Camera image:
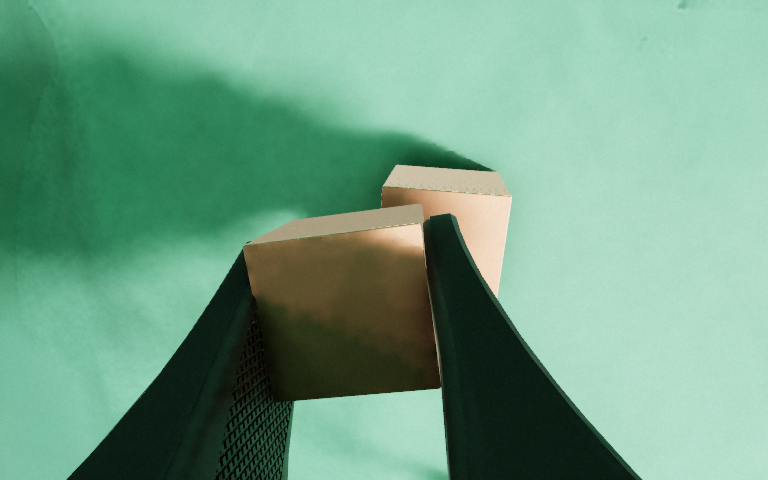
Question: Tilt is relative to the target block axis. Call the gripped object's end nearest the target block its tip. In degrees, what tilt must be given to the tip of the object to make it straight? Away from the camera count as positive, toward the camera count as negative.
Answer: -8.9°
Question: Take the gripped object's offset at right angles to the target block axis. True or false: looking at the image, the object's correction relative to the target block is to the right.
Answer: True
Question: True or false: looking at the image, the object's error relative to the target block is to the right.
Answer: False
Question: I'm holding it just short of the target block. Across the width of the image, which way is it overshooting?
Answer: To the left.
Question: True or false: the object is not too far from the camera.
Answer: False
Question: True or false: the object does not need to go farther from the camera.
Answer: True
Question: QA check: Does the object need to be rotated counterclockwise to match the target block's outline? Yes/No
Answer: No
